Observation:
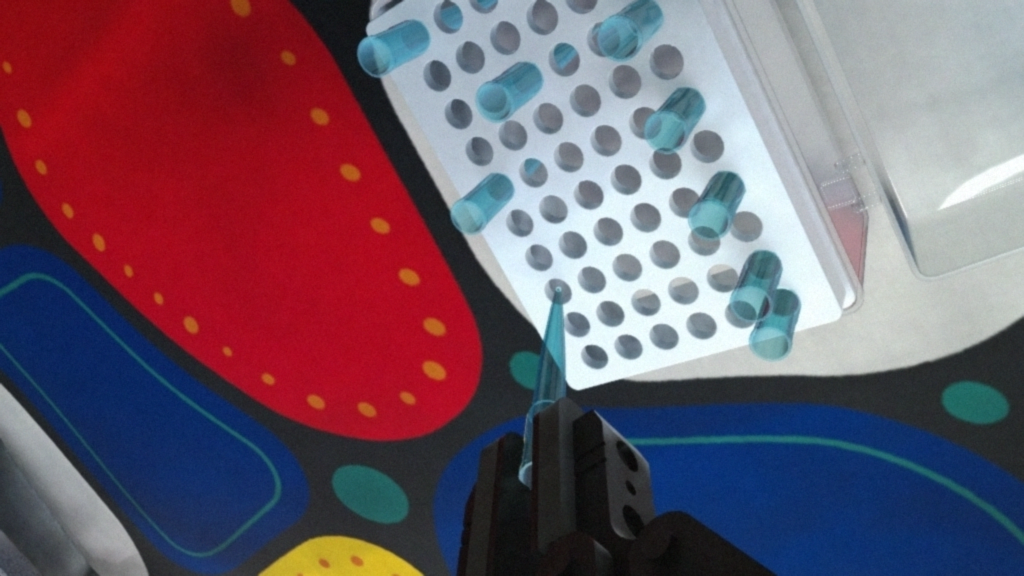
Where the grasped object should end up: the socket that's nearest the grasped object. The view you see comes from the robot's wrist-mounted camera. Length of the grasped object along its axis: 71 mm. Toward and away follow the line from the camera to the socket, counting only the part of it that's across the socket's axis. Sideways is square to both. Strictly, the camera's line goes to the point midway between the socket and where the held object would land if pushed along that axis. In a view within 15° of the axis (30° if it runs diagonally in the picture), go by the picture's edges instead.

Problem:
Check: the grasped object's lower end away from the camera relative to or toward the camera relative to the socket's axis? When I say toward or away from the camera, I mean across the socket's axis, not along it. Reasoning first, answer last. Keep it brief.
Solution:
Leading end at (558, 289), socket at (557, 291)
Gap along the axis ≈ 1.3 mm
Pushed straight in, it lands at (560, 287)
Its miss has a component of 5.1 px toward the camera
Scale that way ≈ 3.11 px/mm
Offset = 5.1 / 3.11 = 1.6 mm
So: Toward

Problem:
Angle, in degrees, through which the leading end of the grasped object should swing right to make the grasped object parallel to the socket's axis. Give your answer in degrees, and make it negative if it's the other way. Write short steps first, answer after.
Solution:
Leading end at (558, 289)
30 mm back along its center line: (552, 355)
If it were straight, that would be at (515, 349)
The difference has a component of 33.7 px right
At about 4.3 px/mm, that's 33.7 / 4.3 = 7.8 mm
Its back end leans asin(7.8 / 30) = 15° that way, so its leading end points left
So: 15
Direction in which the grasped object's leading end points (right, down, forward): [0.09, -0.51, 0.86]
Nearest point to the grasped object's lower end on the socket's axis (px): (555, 293)
